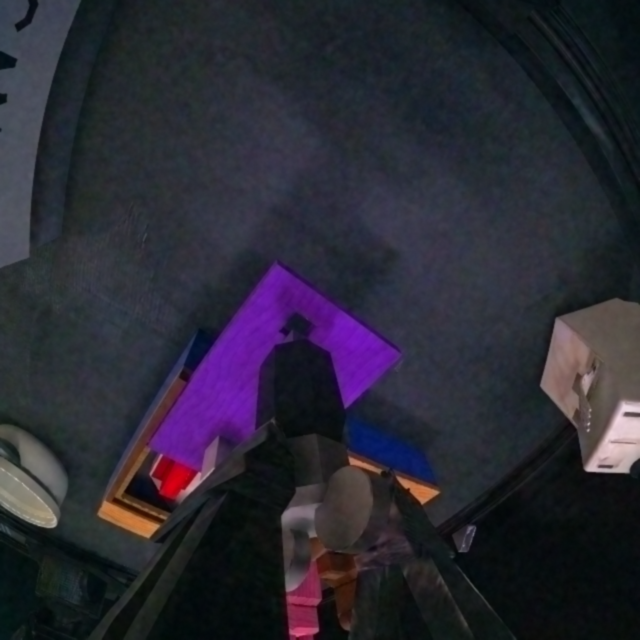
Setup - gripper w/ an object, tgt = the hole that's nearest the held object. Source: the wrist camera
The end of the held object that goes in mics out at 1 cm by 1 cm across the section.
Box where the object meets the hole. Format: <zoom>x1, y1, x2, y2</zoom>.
<zoom>240, 300, 340, 400</zoom>
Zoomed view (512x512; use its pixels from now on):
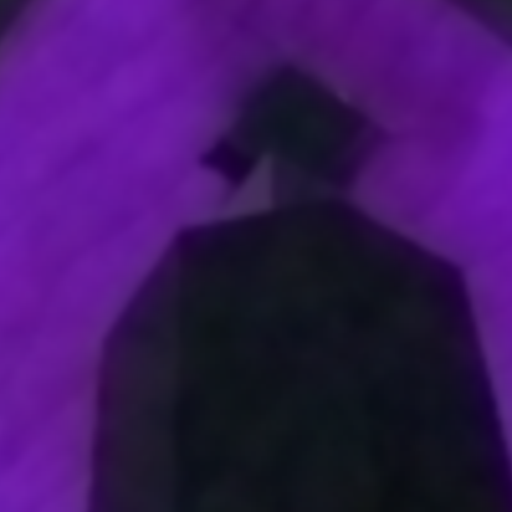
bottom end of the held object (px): (282, 202)
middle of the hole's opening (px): (298, 148)
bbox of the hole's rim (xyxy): [200, 60, 396, 232]
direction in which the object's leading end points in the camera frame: [-0.11, -0.43, 0.90]
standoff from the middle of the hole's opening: 1.1 mm
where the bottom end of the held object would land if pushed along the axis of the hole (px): (281, 196)
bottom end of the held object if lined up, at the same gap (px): (298, 155)
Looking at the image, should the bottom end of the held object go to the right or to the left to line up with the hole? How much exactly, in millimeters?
right, 1.7 mm
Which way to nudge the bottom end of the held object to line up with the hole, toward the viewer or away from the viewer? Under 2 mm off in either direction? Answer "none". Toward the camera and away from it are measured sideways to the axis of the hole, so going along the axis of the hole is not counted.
toward
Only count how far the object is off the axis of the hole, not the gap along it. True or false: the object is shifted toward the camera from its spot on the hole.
False
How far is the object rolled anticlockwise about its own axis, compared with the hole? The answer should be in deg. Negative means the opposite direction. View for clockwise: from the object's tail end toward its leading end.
+4
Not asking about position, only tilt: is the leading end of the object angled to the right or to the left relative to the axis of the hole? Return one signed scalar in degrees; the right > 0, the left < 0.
0
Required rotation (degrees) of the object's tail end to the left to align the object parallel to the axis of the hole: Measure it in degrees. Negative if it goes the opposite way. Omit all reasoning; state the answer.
0
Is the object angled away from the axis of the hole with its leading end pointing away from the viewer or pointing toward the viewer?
away
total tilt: 2°
